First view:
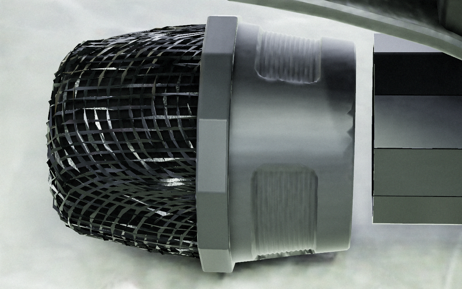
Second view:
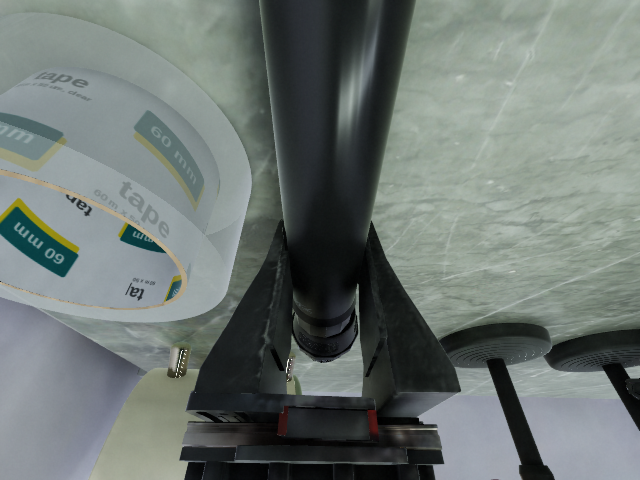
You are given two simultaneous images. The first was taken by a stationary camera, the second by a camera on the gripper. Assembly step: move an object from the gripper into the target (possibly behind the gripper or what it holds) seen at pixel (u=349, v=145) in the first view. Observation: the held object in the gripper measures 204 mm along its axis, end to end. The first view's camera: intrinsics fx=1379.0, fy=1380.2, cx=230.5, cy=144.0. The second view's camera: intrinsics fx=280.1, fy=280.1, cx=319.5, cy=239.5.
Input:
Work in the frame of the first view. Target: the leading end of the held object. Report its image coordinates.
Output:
(371,130)
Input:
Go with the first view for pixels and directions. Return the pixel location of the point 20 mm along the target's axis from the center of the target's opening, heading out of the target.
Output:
(452,148)
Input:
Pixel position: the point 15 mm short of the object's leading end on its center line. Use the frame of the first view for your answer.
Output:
(448,129)
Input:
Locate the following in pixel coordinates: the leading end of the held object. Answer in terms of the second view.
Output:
(322,309)
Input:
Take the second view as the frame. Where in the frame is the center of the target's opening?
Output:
(326,309)
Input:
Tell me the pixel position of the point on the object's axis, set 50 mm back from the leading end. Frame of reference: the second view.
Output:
(324,269)
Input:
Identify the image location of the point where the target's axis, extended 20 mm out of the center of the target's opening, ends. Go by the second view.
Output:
(327,295)
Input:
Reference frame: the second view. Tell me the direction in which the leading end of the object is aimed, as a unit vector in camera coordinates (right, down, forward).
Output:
[-0.01, 0.62, 0.78]
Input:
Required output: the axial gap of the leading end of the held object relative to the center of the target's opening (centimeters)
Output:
0.42 cm
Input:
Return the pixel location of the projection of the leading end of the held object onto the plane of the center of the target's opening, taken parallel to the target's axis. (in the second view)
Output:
(322,312)
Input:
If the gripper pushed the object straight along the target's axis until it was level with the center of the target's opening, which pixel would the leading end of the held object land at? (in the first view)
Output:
(350,129)
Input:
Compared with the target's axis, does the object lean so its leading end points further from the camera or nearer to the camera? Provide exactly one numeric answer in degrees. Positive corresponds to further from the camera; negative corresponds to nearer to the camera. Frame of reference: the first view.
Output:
1
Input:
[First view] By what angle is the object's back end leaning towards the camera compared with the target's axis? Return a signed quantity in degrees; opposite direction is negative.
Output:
1
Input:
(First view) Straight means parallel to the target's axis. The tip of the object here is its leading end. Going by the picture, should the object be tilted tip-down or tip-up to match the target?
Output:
tip-up
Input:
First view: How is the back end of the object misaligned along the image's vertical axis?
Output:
Tilted up
